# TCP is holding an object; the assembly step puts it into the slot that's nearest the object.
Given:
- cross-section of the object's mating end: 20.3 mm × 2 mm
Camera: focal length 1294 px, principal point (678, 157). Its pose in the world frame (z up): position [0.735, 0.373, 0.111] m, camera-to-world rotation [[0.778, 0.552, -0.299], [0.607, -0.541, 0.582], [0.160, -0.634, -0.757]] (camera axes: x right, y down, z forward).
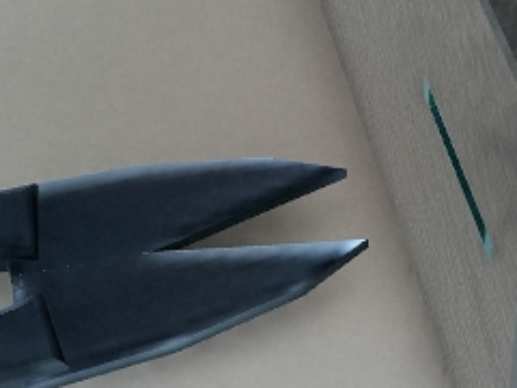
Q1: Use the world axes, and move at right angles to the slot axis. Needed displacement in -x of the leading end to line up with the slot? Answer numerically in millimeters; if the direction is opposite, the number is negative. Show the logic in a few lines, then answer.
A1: Move down in the image ≈ -2.4 mm, along [0.70, -0.39, -0.60]
Move away from the camera ≈ -9.4 mm, along [-0.53, 0.29, -0.80]
x: -2.4 × 0.7 + -9.4 × -0.53 = 3.3 mm
So: -3.3

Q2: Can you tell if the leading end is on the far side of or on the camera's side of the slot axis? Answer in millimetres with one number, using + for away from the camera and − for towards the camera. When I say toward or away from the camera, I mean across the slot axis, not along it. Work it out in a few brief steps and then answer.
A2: Leading end at (357, 207), slot at (456, 164)
Gap along the axis ≈ 10.2 mm
Pushed straight in, it lands at (444, 188)
Its miss has a component of 16.5 px away from the camera
Scale that way ≈ 1.74 px/mm
Offset = 16.5 / 1.74 = 9.5 mm
So: 9.5

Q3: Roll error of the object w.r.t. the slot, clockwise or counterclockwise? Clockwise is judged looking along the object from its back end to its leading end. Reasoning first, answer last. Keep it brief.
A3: Across its leading end, its midline runs from (345, 168) to (370, 248)
Matched to the slot, that would run from (345, 171) to (370, 245)
So it's rolled about 7° clockwise
So: Clockwise

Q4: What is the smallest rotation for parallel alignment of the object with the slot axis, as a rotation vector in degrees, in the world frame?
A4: [-2, 1, 0]

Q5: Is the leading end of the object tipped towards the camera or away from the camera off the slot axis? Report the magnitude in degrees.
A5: 1° towards

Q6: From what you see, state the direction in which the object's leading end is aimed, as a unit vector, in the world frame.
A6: [0.48, 0.87, 0.03]

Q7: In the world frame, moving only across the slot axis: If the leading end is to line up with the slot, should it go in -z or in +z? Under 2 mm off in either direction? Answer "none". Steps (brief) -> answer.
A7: Move down in the image ≈ -2.4 mm, along [0.70, -0.39, -0.60]
Move away from the camera ≈ -9.4 mm, along [-0.53, 0.29, -0.80]
z: -2.4 × -0.6 + -9.4 × -0.8 = 9.0 mm
So: +z

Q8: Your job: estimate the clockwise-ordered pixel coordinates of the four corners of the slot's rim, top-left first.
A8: (429, 87), (486, 228), (485, 246), (429, 106)

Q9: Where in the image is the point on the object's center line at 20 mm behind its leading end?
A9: (174, 251)

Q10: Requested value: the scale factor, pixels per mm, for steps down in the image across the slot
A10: 9.1

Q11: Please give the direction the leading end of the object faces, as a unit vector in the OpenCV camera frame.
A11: [0.91, -0.23, 0.34]

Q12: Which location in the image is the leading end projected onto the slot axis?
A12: (363, 183)

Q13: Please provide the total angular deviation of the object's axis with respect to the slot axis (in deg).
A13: 2
